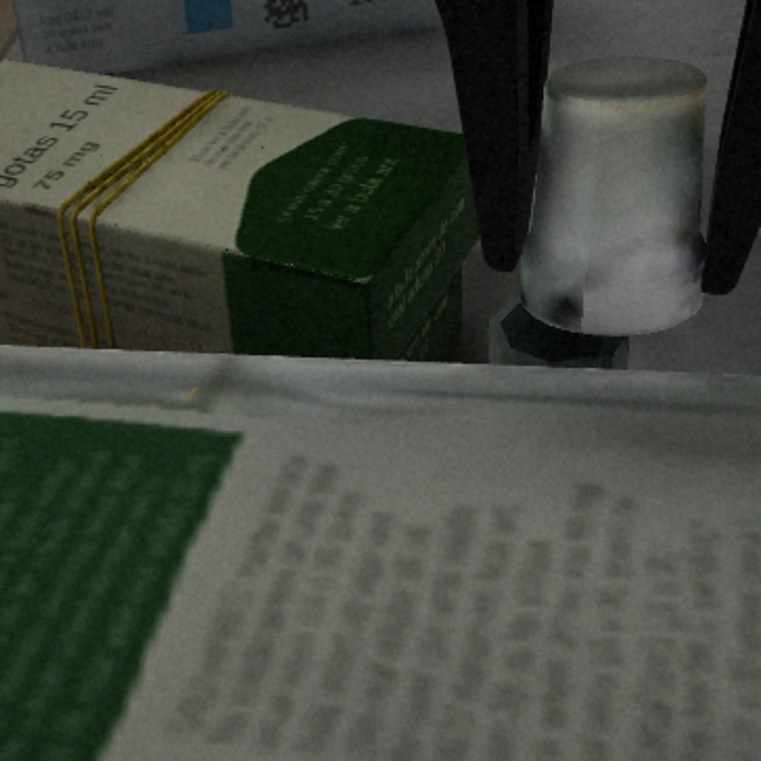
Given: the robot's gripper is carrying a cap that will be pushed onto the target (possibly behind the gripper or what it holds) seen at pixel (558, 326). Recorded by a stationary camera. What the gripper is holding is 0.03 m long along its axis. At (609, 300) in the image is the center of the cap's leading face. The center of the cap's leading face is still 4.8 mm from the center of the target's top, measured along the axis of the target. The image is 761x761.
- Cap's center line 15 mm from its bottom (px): (617, 191)
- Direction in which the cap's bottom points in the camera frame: [0.08, 0.90, 0.42]
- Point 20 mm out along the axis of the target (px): (562, 197)
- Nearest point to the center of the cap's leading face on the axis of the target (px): (559, 297)
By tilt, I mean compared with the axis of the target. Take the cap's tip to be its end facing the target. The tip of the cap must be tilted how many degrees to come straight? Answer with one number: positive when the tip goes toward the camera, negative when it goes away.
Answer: -10°
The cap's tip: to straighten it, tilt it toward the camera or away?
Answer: Away, by 10°.
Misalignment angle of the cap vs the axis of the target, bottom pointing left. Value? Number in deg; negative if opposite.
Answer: 1
